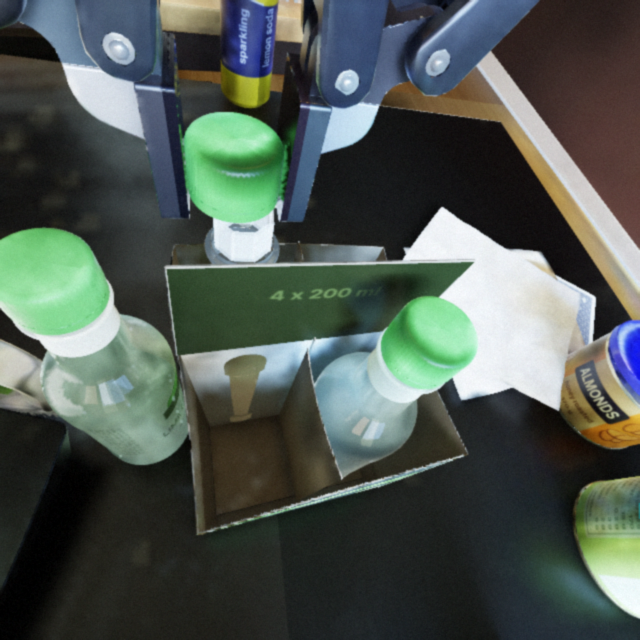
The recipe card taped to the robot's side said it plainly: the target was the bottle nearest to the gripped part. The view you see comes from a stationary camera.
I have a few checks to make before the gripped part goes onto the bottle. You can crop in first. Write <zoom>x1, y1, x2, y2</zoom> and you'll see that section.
<zoom>130, 110, 300, 280</zoom>
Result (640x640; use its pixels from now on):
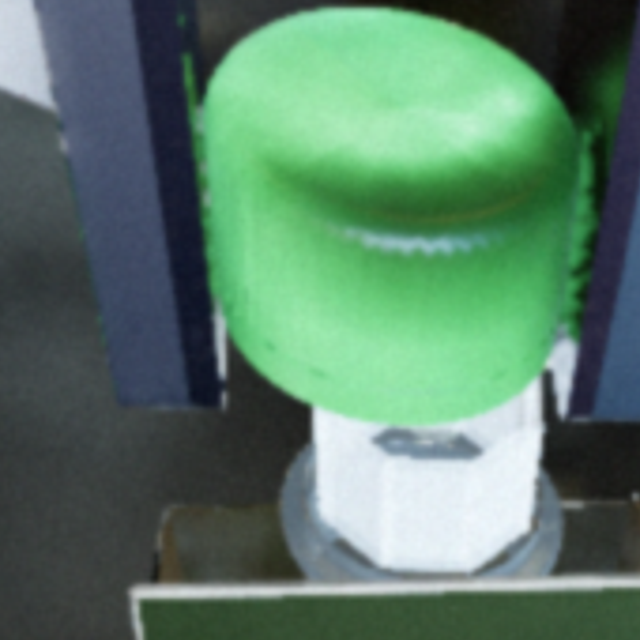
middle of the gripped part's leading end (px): (393, 306)
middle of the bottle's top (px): (430, 387)
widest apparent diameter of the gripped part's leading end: 338 px
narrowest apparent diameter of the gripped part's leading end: 228 px
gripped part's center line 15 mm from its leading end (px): (398, 135)
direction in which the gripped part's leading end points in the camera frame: [-0.22, 0.49, 0.84]
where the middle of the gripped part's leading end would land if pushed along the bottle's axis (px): (391, 405)

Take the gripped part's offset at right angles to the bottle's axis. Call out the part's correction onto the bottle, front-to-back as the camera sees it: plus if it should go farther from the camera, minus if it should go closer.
+2.6 mm

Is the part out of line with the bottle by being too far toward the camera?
Yes

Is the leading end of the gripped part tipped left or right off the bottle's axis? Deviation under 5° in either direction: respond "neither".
neither

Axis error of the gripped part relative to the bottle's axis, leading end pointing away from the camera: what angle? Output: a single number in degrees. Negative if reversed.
+1
